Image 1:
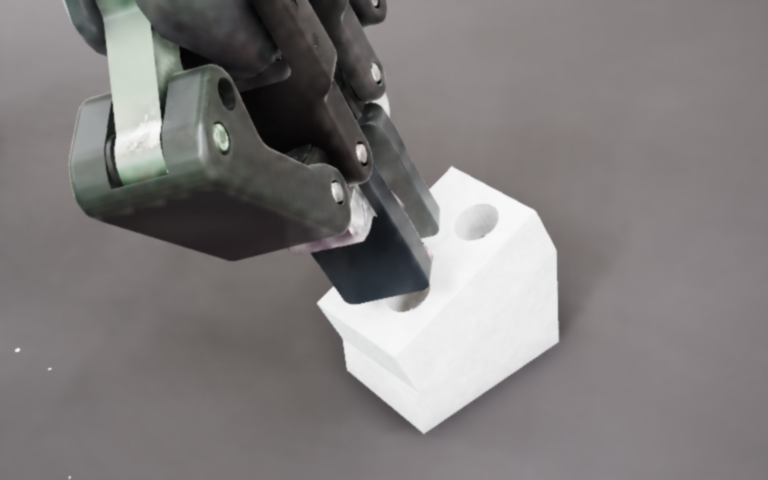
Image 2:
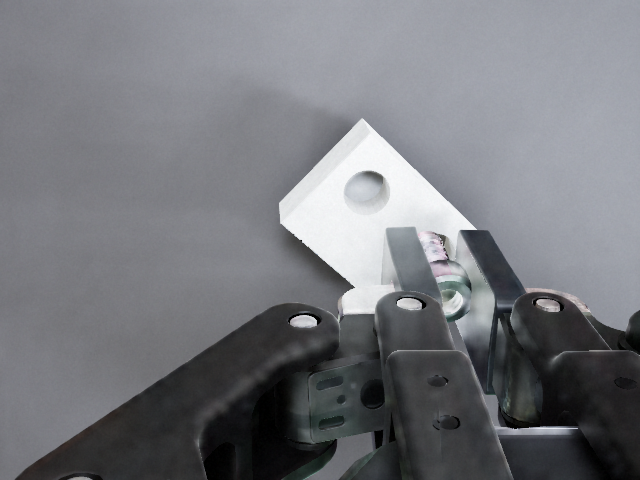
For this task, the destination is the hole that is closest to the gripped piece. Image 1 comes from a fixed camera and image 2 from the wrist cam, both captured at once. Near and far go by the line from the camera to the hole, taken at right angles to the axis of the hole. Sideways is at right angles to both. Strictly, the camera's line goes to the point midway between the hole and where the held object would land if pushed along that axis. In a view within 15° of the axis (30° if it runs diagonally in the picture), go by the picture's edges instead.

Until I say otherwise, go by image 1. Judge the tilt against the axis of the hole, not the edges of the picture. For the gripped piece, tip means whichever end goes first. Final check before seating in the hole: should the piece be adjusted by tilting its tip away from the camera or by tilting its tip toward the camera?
It should be adjusted by tilting its tip 4.9° away from the camera.

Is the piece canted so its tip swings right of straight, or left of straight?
Right

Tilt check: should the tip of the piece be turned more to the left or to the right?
left

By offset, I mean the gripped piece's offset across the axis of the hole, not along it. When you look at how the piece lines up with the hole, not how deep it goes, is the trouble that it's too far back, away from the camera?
Yes

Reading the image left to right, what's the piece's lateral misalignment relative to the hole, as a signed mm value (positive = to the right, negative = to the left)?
+6.0 mm
